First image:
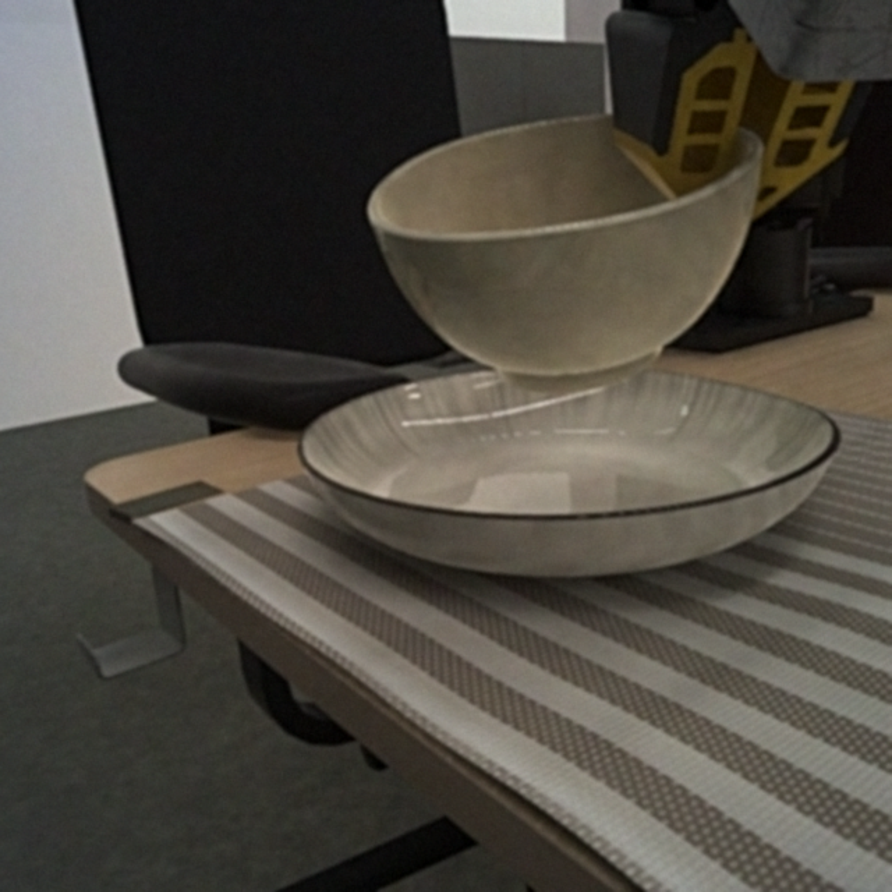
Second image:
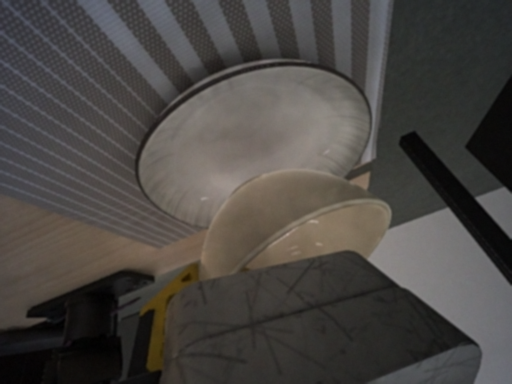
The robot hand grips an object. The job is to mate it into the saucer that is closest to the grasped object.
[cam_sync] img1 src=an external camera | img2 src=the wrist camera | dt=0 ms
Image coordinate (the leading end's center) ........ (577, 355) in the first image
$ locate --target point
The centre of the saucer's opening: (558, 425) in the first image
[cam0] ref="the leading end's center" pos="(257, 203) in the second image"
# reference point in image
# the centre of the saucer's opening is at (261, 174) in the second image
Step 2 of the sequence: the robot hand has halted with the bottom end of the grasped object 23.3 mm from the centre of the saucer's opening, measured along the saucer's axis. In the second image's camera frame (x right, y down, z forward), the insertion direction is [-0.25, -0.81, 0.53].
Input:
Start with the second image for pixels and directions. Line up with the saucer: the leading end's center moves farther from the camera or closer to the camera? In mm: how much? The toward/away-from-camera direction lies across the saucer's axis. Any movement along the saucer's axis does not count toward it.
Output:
Closer, 1.6 mm
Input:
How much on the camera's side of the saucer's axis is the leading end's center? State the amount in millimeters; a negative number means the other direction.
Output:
-1.6
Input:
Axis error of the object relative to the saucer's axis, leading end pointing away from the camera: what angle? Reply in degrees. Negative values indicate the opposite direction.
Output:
10
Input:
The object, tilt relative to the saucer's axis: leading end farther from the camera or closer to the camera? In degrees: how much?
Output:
Farther, 10 deg
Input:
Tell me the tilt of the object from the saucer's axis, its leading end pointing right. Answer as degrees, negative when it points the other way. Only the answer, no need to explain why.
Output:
-14
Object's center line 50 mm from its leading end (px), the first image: (559, 216)
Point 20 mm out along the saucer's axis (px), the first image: (557, 369)
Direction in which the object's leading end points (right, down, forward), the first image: [0.19, 0.83, 0.52]
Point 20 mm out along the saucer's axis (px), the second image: (267, 194)
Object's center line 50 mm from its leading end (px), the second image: (293, 255)
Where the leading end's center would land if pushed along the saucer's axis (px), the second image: (250, 179)
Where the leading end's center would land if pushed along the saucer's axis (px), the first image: (577, 419)
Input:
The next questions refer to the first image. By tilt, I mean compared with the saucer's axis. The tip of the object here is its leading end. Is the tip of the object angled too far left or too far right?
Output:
Too far right
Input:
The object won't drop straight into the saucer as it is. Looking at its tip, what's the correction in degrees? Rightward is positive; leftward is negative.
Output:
-6°
